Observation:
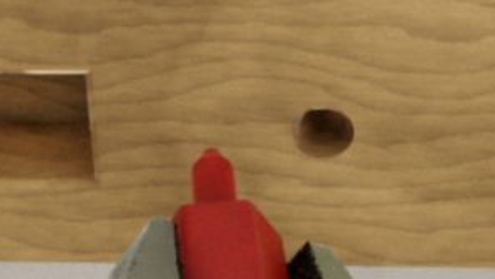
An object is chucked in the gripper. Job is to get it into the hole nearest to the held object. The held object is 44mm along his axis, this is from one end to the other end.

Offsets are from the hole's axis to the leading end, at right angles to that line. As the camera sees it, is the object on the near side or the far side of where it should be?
the near side
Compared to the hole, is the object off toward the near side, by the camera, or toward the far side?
Toward the near side, 5.8 mm.
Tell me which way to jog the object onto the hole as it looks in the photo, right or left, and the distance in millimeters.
Right, 19.1 millimeters
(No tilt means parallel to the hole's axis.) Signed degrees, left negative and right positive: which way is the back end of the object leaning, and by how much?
+5°
